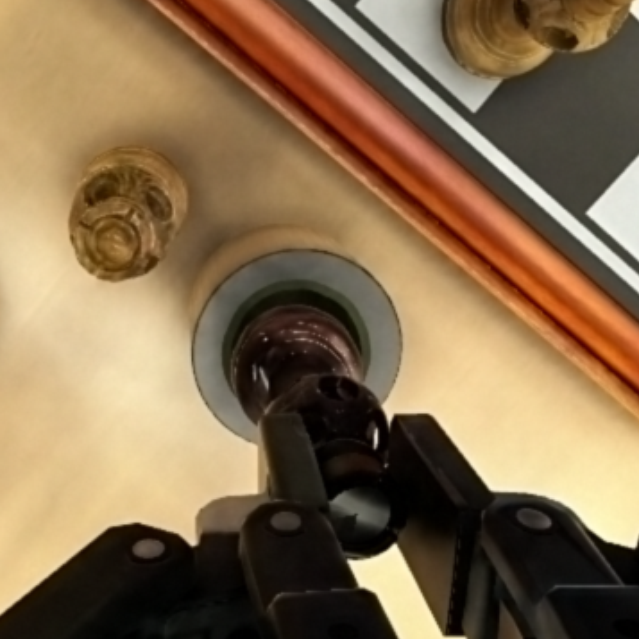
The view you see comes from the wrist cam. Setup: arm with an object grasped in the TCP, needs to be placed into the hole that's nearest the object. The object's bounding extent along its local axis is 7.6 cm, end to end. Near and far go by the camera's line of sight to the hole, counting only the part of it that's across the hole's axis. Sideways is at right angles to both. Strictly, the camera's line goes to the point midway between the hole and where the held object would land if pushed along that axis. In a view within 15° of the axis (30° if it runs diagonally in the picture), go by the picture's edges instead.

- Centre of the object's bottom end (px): (293, 366)
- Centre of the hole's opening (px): (296, 353)
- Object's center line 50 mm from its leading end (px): (332, 445)
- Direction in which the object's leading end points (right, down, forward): [-0.02, -0.33, 0.94]
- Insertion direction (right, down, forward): [0.00, -0.33, 0.95]
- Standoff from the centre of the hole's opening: 6 mm
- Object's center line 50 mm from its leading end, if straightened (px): (326, 443)
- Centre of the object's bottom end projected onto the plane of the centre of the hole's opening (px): (290, 358)

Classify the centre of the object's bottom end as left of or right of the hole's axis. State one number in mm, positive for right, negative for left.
-2

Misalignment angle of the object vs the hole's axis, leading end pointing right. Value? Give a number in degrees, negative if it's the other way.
-1.0

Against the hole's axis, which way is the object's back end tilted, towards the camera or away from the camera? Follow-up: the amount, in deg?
Away, 1.0°
